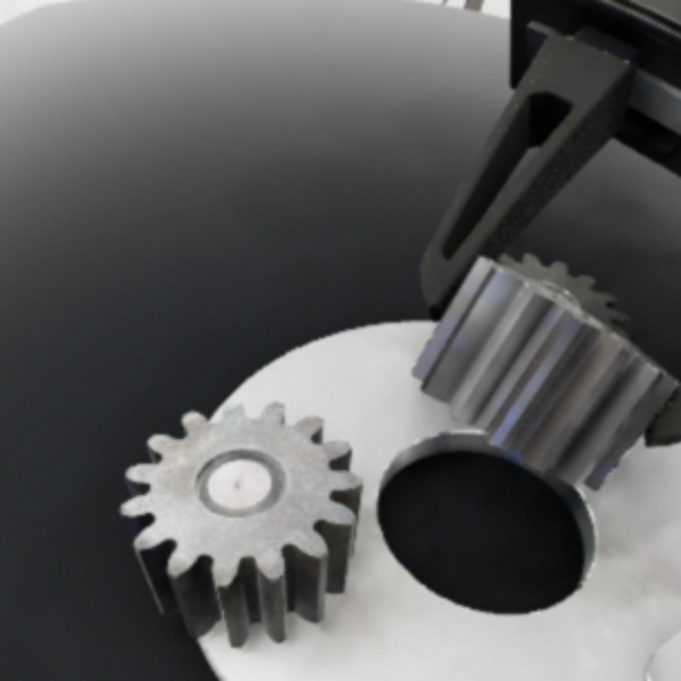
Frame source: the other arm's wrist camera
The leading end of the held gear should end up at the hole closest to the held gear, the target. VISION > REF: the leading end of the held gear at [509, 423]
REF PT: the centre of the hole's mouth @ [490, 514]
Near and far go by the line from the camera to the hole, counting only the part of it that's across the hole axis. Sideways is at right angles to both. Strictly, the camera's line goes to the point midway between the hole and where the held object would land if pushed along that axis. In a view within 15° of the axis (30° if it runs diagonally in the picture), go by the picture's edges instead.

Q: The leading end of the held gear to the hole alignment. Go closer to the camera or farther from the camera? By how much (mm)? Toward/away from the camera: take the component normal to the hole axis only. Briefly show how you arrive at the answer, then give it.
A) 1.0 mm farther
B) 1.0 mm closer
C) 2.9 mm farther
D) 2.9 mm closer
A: Leading end at [509, 423], hole at [490, 514]
Gap along the axis ≈ 26.0 mm
Pushed straight in, it lands at [479, 499]
Its miss has a component of 9.8 px farther from the camera
Scale that way ≈ 3.39 px/mm
Offset = 9.8 / 3.39 = 2.9 mm
=> D
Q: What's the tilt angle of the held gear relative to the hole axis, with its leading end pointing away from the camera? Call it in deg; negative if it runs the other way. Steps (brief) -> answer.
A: If it were straight, the held gear would be seen about 47° from end-on
It's seen about 76° from end-on
Its back end leans 76 - 47 = 29° farther from the camera, so its leading end points closer to the camera
=> -29
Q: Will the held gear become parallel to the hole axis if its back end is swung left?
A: Yes
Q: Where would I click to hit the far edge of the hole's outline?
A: [520, 442]
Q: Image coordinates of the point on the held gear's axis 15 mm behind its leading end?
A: [551, 361]
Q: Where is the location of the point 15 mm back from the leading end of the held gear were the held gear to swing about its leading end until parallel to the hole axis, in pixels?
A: [531, 369]
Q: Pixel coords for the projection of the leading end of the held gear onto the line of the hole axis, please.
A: [523, 439]
